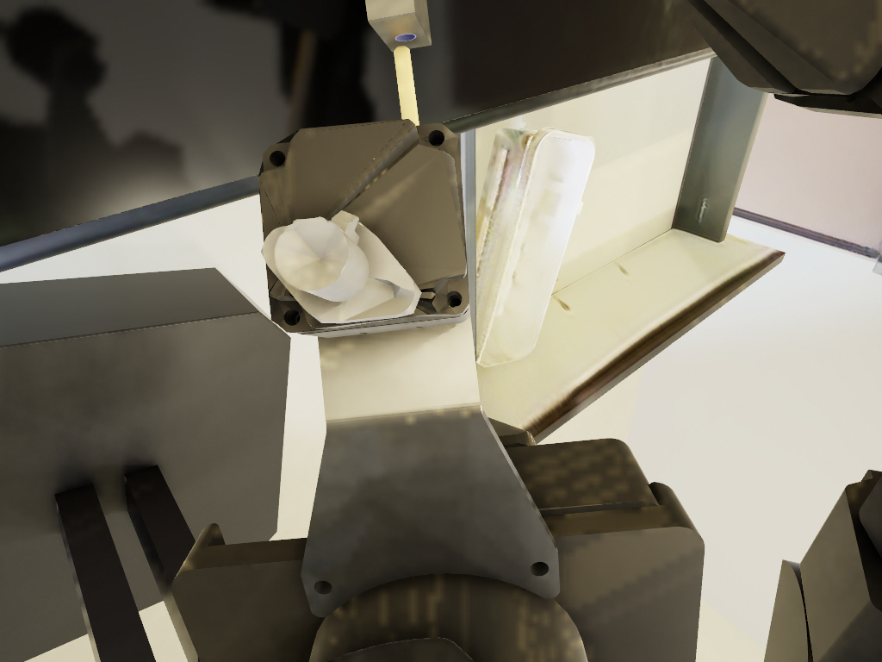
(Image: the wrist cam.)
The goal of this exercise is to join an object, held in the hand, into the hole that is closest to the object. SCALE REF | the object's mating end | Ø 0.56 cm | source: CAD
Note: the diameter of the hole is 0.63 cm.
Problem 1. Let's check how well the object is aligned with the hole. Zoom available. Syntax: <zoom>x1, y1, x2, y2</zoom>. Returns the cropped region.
<zoom>360, 0, 480, 120</zoom>
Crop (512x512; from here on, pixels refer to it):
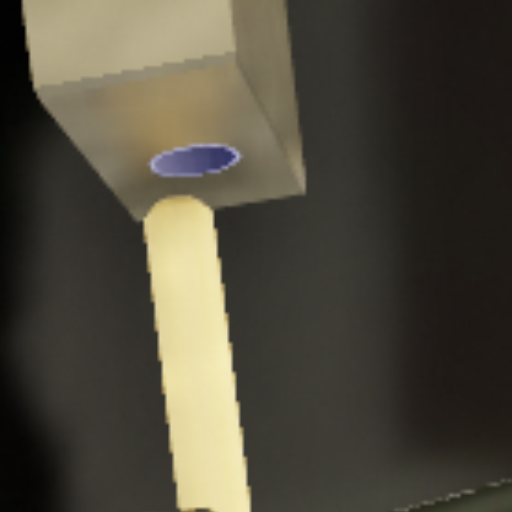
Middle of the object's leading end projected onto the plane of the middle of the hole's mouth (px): [173, 177]
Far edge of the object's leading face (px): [178, 214]
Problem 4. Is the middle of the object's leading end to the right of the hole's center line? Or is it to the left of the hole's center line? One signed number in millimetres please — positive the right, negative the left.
-1.8
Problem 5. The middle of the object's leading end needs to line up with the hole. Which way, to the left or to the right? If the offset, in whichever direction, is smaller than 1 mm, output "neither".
Right
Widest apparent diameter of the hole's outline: 81 px
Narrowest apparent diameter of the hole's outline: 27 px
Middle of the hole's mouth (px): [194, 161]
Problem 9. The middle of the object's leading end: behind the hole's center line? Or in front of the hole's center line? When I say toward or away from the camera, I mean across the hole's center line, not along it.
Behind
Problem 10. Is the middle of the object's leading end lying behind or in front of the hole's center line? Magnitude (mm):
3.3 mm behind
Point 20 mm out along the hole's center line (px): [227, 435]
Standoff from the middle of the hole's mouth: 1.9 mm
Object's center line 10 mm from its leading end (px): [193, 338]
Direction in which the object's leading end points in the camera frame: [-0.12, -0.97, -0.20]
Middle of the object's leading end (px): [176, 203]
